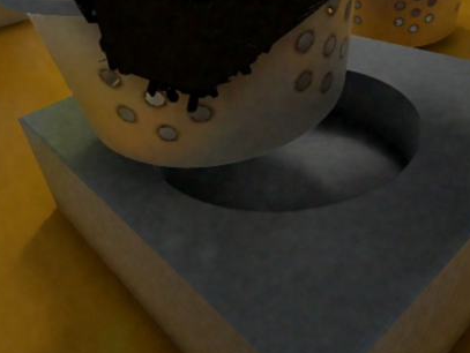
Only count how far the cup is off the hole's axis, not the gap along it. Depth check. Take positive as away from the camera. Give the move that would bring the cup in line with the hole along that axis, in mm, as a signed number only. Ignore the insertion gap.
-4

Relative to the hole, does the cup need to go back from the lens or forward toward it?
Forward toward the lens, 4 mm.

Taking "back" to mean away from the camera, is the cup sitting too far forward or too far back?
too far back

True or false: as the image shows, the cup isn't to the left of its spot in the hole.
False

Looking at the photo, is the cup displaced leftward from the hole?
Yes

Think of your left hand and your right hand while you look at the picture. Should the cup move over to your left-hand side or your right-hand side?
It should move over to the right-hand side.

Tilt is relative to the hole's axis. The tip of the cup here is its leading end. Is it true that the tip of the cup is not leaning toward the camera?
Yes

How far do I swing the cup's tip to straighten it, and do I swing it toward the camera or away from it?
5°, toward the camera

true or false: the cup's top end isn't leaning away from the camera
true
